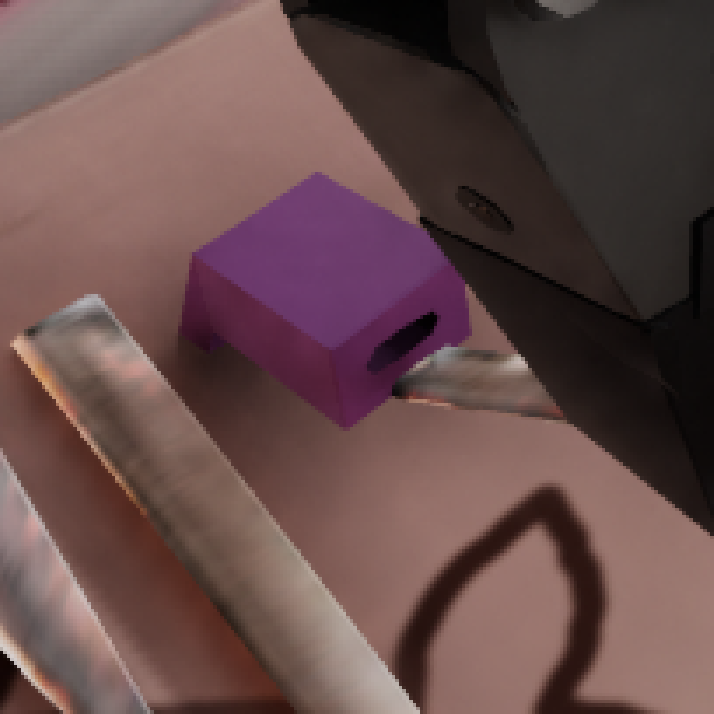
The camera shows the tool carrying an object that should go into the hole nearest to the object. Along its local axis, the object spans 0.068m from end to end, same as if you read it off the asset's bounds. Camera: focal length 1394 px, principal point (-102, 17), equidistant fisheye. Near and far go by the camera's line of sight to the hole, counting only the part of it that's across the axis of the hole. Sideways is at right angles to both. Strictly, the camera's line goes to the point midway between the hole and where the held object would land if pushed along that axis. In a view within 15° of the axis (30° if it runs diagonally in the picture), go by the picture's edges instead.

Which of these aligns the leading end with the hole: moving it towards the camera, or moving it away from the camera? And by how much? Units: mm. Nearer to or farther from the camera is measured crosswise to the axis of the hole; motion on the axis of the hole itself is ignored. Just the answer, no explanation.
Towards, 2.2 mm
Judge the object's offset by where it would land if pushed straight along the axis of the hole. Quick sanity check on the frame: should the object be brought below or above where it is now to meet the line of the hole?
Above
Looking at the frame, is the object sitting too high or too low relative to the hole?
Too low
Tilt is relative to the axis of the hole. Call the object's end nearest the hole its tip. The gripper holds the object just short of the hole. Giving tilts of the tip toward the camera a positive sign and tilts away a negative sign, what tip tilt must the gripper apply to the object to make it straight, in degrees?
+19°
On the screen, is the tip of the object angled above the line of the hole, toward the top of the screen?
No
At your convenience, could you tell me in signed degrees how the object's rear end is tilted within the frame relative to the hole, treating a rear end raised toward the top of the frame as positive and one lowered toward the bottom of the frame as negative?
+14°
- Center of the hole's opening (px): (403, 341)
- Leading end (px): (421, 371)
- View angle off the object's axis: 39 degrees
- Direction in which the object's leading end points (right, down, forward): [-0.29, 0.11, 0.95]
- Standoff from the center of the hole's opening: 2.4 mm
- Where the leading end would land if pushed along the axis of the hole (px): (405, 361)
